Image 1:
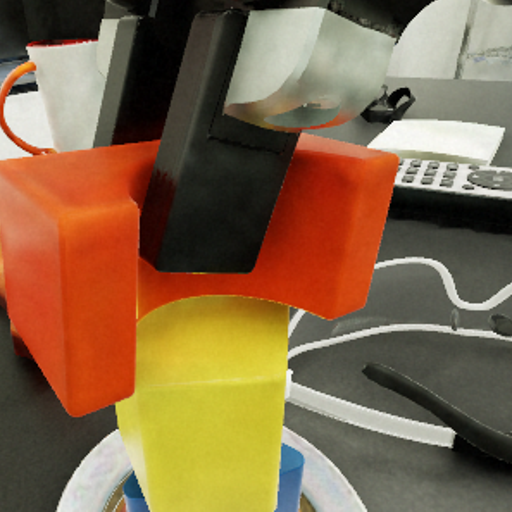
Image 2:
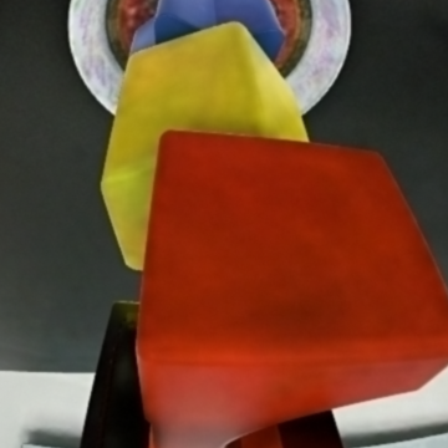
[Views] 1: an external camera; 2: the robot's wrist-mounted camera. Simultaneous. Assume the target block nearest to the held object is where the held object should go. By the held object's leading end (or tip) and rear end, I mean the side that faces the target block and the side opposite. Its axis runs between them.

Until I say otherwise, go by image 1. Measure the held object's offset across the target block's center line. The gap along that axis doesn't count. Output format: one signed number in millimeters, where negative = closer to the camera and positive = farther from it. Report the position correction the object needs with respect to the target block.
7.1

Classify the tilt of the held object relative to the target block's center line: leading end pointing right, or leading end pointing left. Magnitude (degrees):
left, 6°

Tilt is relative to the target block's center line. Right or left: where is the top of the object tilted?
right

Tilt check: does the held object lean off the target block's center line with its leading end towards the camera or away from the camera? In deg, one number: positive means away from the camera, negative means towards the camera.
-5

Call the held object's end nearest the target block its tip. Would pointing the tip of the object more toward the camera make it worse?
Yes
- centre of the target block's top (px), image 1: [197, 319]
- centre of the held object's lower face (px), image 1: [189, 313]
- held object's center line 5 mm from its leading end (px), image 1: [191, 290]
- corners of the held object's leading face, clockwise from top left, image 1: [6, 317], [256, 250], [367, 309], [71, 424]
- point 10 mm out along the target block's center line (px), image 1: [195, 278]
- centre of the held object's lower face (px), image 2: [240, 281]
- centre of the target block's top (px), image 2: [215, 230]
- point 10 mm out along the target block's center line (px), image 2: [217, 281]
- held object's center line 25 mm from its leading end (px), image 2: [251, 419]
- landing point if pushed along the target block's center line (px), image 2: [238, 248]
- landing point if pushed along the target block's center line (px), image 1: [191, 342]

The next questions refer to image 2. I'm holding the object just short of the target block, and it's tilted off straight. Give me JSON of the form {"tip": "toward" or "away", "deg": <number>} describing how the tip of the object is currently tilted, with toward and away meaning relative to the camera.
{"tip": "away", "deg": 8}

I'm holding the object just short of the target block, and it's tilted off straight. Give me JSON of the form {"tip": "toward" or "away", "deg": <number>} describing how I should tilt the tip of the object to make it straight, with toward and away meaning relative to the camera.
{"tip": "toward", "deg": 8}
